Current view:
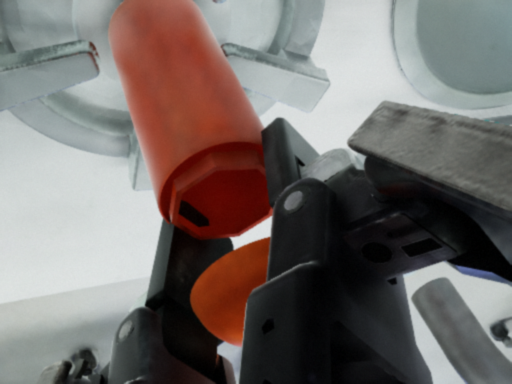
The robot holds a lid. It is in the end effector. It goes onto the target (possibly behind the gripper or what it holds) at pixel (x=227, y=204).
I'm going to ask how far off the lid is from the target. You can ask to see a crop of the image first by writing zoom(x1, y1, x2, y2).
zoom(80, 120, 330, 370)
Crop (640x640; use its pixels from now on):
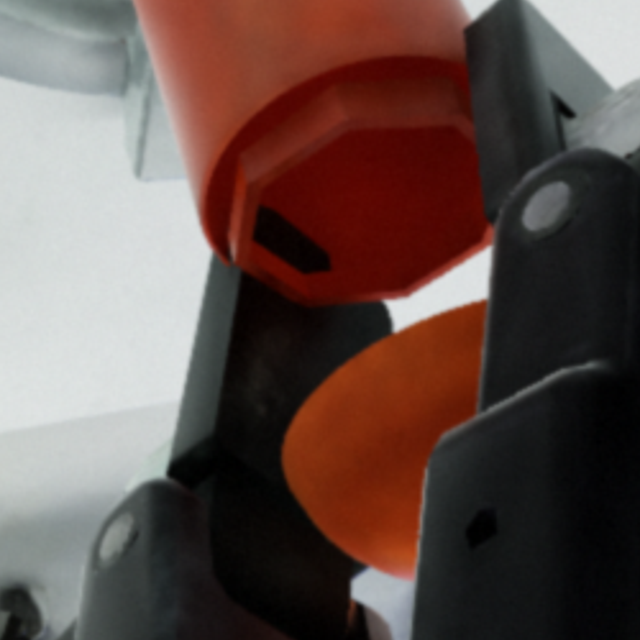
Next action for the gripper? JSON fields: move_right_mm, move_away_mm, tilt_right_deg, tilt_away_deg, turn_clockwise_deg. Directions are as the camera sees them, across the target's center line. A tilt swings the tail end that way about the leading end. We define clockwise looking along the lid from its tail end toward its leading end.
{"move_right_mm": -2.7, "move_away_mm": -2.8, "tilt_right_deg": 0, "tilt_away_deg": -1, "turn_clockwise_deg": 0}
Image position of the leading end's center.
[472, 408]
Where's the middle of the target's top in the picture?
[378, 216]
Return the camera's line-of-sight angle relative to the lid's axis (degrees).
62
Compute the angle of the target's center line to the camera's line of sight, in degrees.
52
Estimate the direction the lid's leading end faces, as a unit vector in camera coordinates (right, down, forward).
[-0.28, -0.74, 0.61]
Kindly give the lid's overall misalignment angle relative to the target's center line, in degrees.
1
